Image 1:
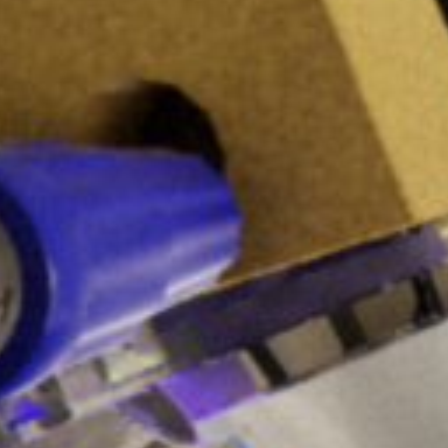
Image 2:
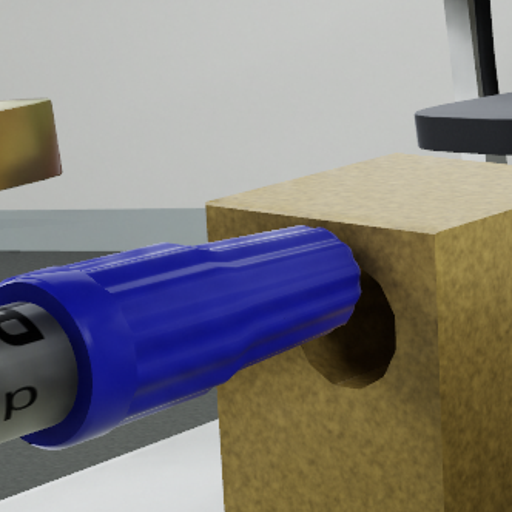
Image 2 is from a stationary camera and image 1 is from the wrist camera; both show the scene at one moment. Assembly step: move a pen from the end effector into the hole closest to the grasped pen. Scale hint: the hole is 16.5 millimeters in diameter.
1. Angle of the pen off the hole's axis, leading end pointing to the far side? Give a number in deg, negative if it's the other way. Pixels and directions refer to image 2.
0

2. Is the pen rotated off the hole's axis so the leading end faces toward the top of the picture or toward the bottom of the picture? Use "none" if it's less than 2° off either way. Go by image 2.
none

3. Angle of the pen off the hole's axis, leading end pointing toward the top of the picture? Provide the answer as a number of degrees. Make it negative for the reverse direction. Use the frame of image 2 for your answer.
0
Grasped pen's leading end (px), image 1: (178, 219)
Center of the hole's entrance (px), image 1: (141, 164)
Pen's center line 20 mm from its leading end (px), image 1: (95, 239)
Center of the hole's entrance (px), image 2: (344, 324)
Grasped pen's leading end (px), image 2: (324, 276)
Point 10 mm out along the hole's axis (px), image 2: (292, 342)
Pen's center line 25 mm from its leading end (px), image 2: (188, 317)
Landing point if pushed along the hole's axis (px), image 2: (329, 274)
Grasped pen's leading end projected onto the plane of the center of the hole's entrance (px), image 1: (181, 218)
